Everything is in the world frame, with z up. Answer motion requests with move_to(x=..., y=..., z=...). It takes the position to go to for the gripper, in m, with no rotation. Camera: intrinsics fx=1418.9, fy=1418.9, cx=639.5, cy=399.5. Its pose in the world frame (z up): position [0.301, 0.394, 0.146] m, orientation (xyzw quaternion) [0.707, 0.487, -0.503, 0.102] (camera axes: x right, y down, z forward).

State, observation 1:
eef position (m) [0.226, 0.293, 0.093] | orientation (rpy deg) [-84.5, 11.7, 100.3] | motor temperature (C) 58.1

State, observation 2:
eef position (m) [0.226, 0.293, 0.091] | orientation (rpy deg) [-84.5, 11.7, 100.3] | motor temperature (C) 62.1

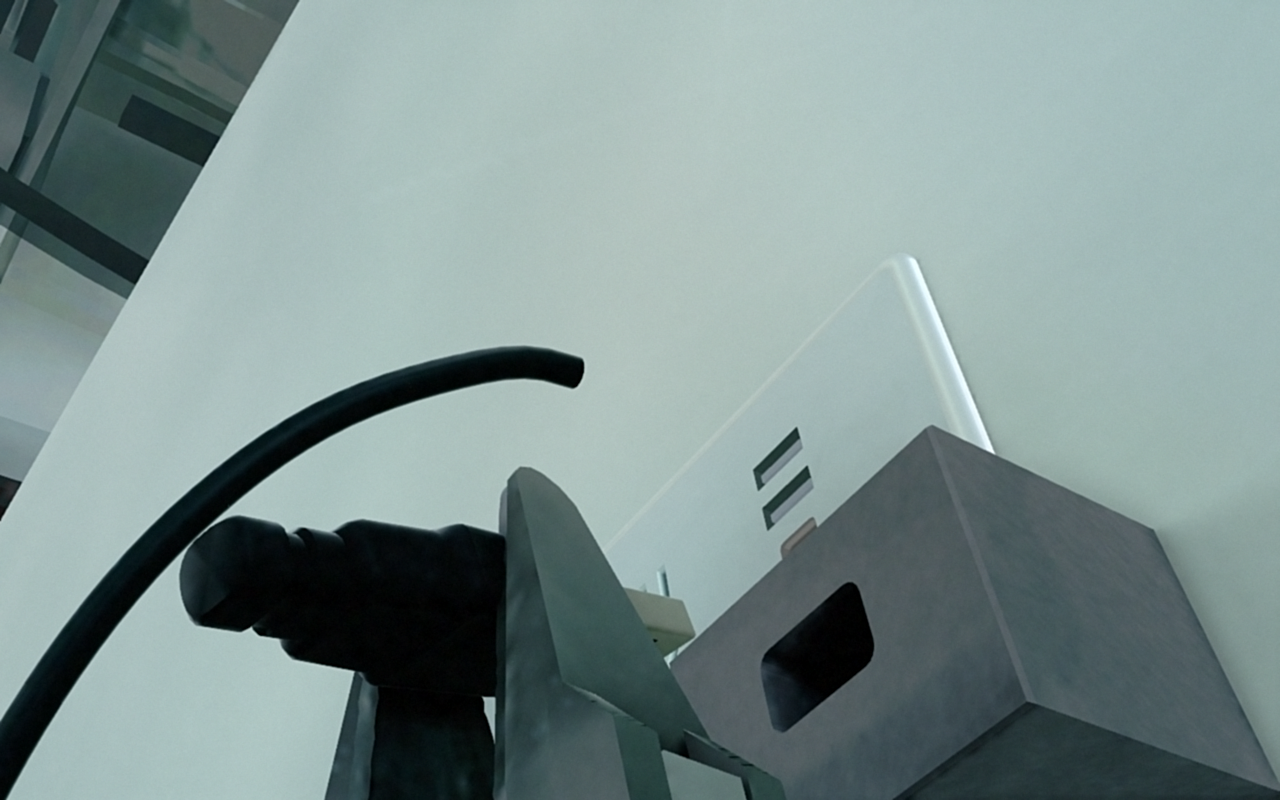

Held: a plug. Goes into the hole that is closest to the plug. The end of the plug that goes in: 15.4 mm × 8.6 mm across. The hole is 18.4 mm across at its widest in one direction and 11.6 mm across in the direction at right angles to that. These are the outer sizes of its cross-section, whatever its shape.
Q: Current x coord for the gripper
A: 0.226
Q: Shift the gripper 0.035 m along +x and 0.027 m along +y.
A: move_to(x=0.261, y=0.320, z=0.091)
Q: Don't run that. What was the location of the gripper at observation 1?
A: [0.226, 0.293, 0.093]
